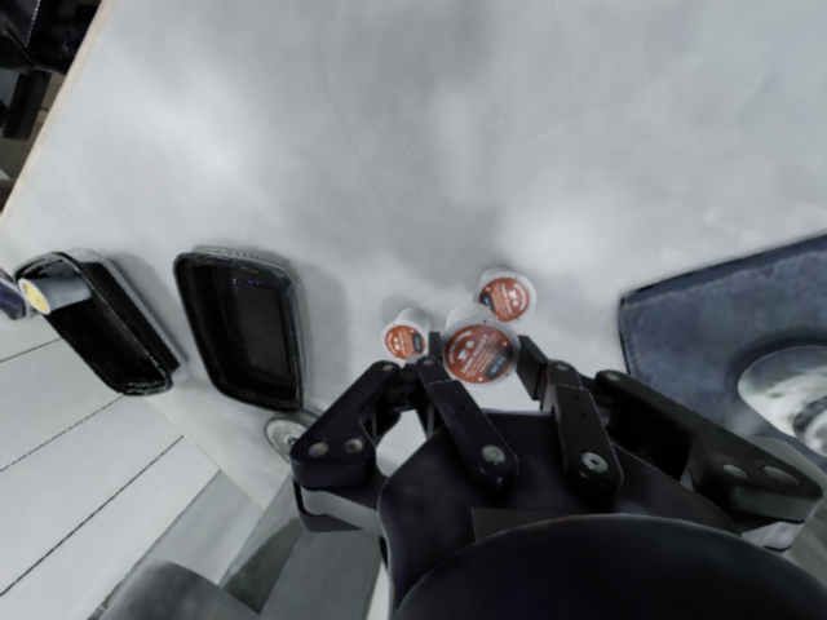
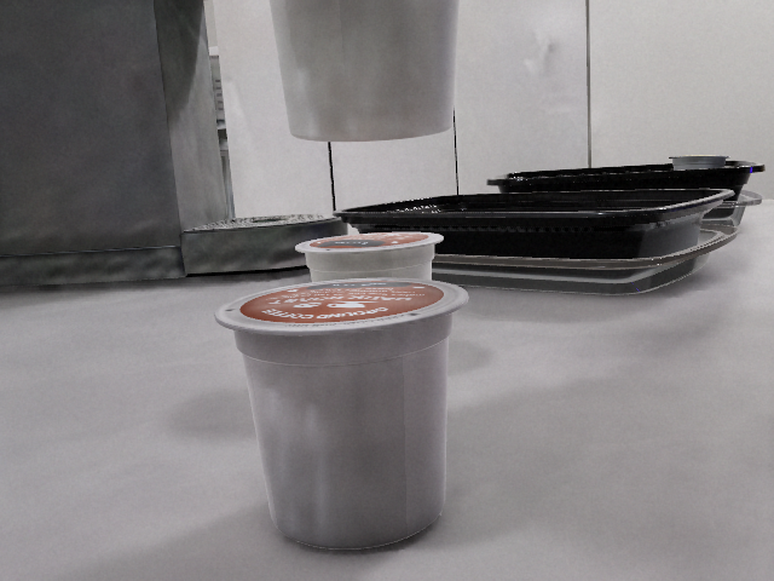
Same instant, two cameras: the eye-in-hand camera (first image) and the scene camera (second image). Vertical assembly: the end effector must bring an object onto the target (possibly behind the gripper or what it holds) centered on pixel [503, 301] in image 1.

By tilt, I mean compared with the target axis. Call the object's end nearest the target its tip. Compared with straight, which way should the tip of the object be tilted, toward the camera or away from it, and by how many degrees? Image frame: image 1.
Toward the camera, 4.4°
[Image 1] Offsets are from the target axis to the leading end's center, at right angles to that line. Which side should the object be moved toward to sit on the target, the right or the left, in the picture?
right
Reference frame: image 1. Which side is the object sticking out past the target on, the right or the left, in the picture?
left
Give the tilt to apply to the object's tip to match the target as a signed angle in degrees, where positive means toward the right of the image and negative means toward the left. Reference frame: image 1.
+7.4°
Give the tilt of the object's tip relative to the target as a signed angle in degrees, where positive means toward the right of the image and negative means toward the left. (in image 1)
-7.4°
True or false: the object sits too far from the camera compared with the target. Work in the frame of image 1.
True
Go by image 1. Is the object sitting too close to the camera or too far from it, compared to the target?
Too far
